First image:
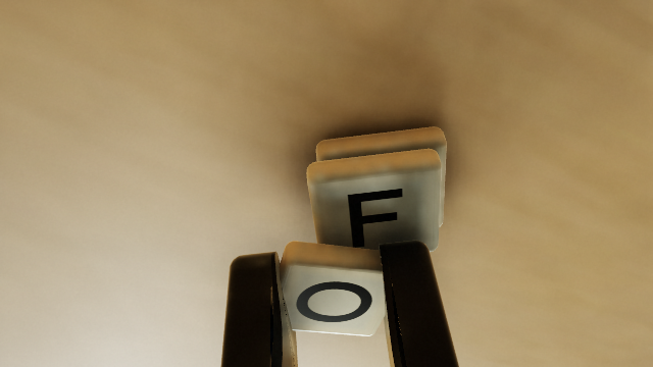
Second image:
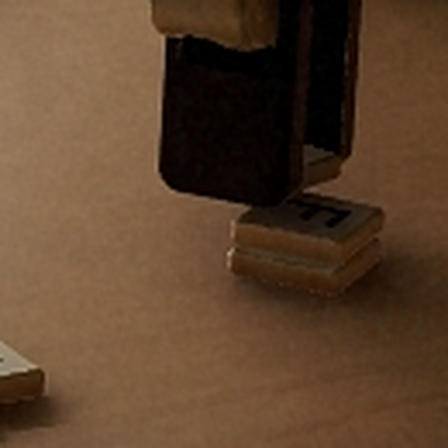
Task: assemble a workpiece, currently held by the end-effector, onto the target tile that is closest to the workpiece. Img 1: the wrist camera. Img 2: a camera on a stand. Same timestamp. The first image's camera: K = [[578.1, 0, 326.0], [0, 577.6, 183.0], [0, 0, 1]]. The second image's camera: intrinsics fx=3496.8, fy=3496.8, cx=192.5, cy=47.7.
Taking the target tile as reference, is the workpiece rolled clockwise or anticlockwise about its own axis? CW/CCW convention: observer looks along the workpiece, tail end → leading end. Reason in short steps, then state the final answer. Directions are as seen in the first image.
Across its leading end, its midline runs from [274, 275] to [388, 286]
Matched to the target tile, that would run from [274, 287] to [391, 274]
So it's rolled about 20° clockwise
So: Clockwise

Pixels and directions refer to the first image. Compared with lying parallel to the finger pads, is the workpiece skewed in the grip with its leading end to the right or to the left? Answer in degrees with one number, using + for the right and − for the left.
0

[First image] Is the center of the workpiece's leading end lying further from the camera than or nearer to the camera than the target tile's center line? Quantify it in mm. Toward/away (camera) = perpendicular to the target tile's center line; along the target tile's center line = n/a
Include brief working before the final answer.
The first image: leading end at [332, 281], target tile at [377, 219]
The second image: leading end at [260, 178], target tile at [309, 212]
Let g be the gap along the axis, d the offset away from the first image's camera, and s the offset to the right in the first image
s ≈ -8.0 mm
In the first image it looks 8.4 mm out along the axis: 0.72 g + 0.69 d + 0.05 s = 8.4
In the second image it looks -8.1 mm across the axis (right is positive): -0.94 d - 0.35 s = -8.1
Solving: g = 1.1 mm, d = 11.6 mm
So: Further, 11.6 mm

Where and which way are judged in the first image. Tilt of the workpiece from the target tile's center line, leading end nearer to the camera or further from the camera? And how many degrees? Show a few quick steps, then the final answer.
Leading end at [332, 281]
10 mm back along its center line: [337, 336]
If it were straight, that would be at [337, 335]
The difference has a component of 1.7 px further from the camera
At about 3.91 px/mm, that's 1.7 / 3.91 = 0.4 mm
Its tail end leans asin(0.4 / 10) = 2° that way, so its leading end points nearer to the camera
So: Nearer, 2°

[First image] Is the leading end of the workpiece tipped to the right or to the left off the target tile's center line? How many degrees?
0°
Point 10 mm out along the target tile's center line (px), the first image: [387, 272]
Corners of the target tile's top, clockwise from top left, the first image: [305, 178], [444, 162], [440, 254], [320, 268]
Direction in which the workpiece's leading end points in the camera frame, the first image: [-0.06, -0.70, 0.72]
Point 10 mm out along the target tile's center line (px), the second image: [313, 151]
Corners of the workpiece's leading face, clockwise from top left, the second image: [175, 176], [257, 151], [344, 179], [262, 205]
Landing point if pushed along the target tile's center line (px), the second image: [259, 183]
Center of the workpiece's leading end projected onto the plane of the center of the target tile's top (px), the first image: [332, 276]

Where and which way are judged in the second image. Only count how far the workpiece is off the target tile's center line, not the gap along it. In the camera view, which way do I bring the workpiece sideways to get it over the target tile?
To the right
